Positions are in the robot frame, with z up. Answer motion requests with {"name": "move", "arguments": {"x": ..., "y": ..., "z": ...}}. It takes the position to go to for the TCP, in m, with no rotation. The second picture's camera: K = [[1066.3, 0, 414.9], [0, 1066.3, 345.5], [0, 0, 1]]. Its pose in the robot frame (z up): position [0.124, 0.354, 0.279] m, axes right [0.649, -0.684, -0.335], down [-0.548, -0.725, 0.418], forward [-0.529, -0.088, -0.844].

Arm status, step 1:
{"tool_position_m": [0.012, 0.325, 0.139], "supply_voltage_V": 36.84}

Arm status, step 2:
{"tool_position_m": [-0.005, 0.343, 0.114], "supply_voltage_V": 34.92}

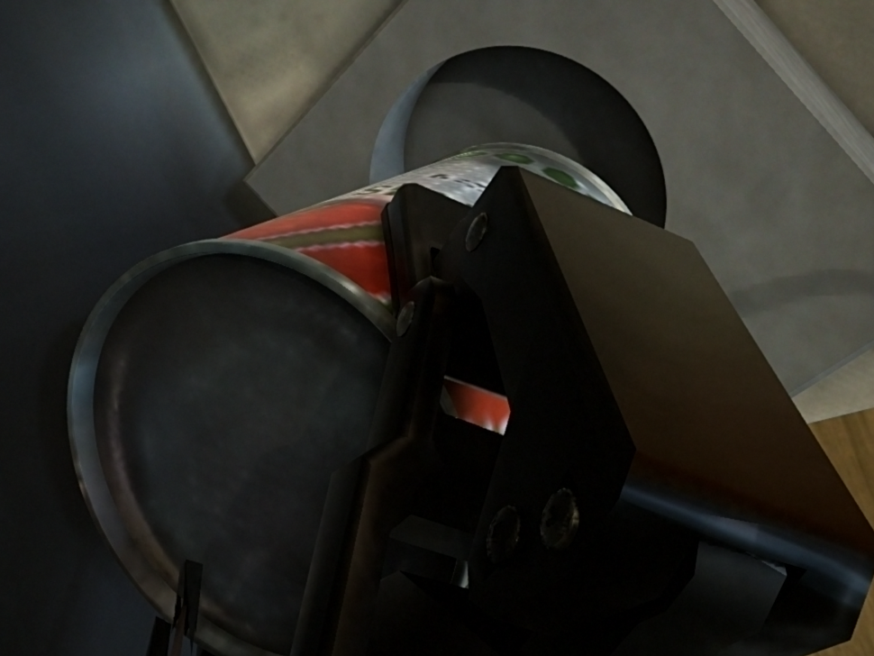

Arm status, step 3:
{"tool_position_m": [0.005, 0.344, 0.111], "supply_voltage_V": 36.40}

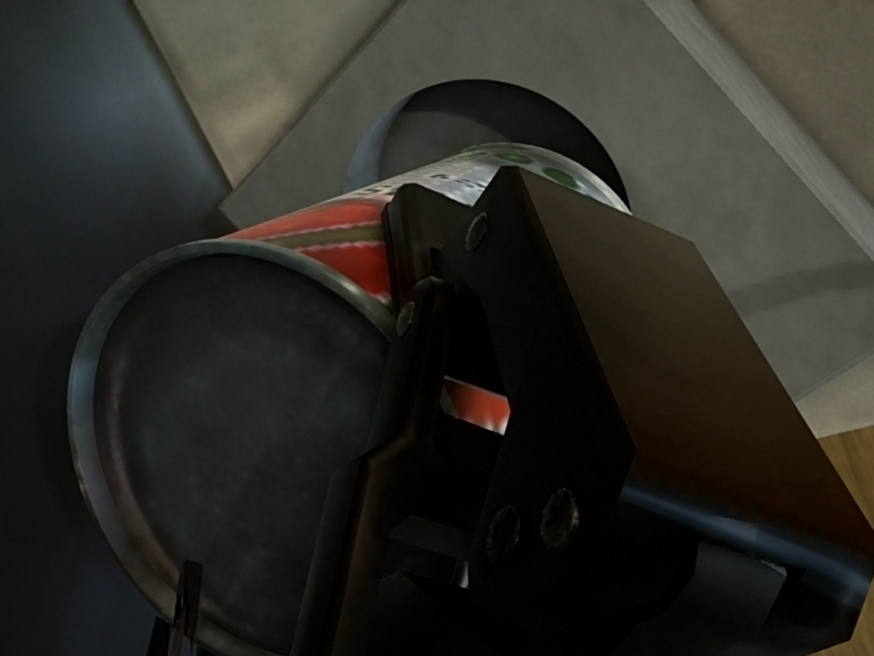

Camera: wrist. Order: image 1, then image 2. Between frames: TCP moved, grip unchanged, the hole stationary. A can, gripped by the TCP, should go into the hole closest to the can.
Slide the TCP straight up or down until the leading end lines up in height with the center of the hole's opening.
{"name": "move", "arguments": {"x": 0.005, "y": 0.344, "z": 0.103}}

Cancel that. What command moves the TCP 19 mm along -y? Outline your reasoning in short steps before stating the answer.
Now at [0.005, 0.344, 0.111]
Move by [0.000, -0.019, 0.000]
x: 0.005 + 0.000 = 0.005
y: 0.344 - 0.019 = 0.325
z: 0.111 + 0.000 = 0.111
Answer: {"name": "move", "arguments": {"x": 0.005, "y": 0.325, "z": 0.111}}
